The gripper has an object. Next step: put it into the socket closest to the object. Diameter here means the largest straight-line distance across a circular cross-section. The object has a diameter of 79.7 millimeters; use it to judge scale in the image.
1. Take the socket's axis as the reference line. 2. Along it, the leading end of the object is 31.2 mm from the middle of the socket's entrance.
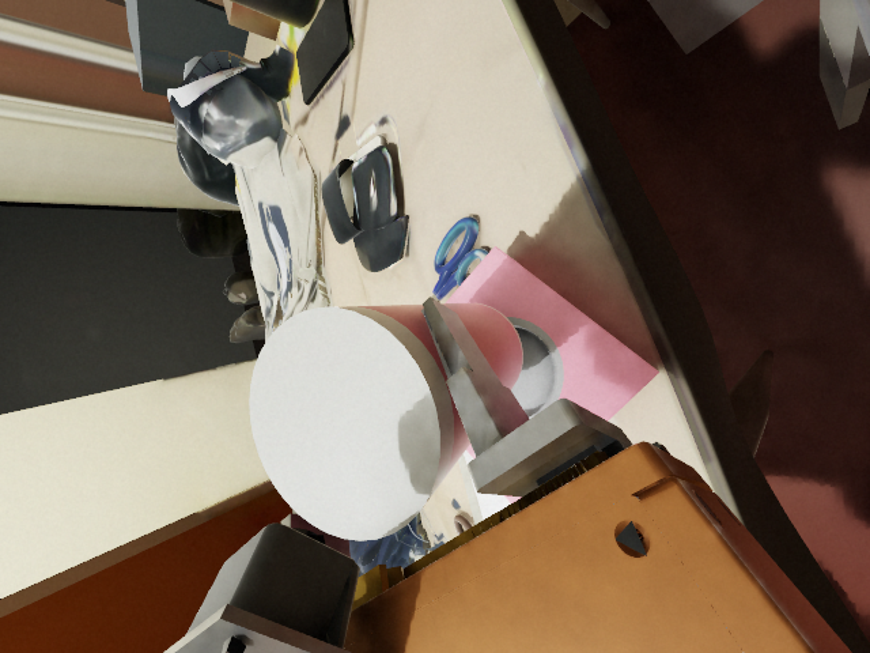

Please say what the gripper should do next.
Tilt the object's back end 13.6 degrees toward the top of the picture and 5.3 degrees away from the viewer, pivoting on its leading end. Move the object 6.6 mm toward the bottom of the picture and 20.7 mm toward the viewer. Then guide it straight in.
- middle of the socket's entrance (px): [503, 371]
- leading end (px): [470, 354]
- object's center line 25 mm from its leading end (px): [460, 359]
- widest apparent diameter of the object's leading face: 103 px
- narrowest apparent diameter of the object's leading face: 97 px
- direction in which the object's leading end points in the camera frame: [0.39, -0.07, 0.92]
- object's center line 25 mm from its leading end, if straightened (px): [459, 350]
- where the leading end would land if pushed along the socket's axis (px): [482, 357]
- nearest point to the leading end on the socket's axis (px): [493, 369]
